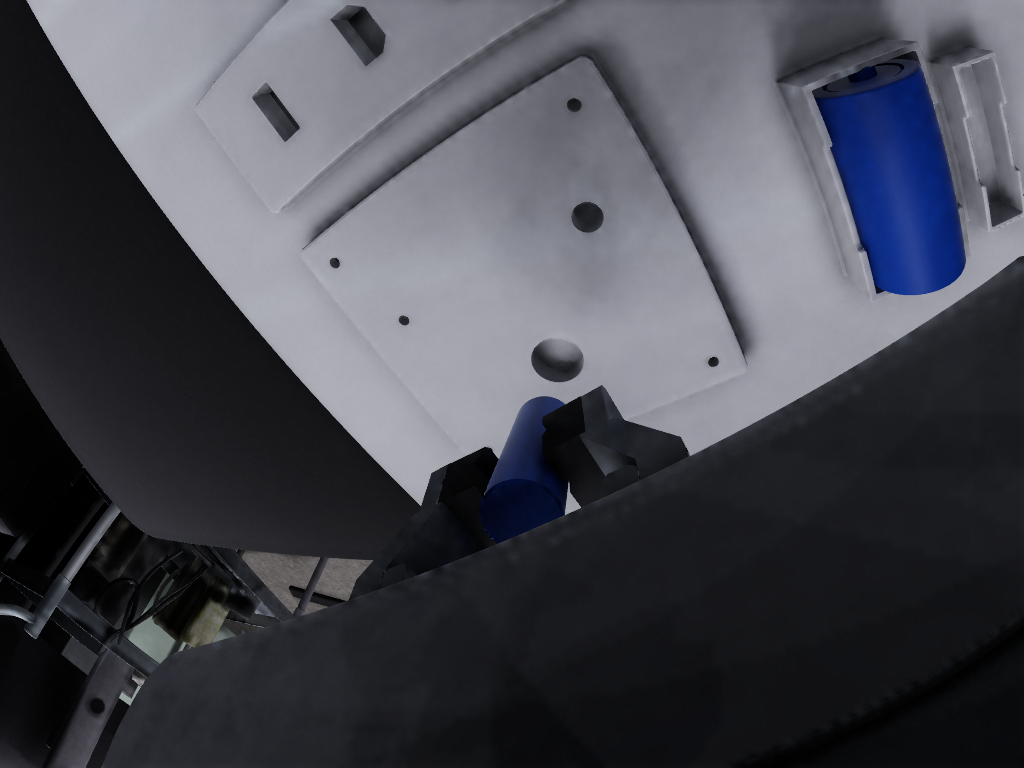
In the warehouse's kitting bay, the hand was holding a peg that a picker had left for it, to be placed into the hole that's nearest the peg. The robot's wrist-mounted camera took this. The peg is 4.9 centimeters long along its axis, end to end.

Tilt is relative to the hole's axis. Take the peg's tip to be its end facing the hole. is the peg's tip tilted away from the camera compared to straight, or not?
yes

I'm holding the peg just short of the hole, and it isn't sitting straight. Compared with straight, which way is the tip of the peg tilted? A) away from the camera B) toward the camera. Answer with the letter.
A

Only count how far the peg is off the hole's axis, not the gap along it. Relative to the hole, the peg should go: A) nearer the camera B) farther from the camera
B

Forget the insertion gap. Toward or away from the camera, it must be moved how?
Away from the camera
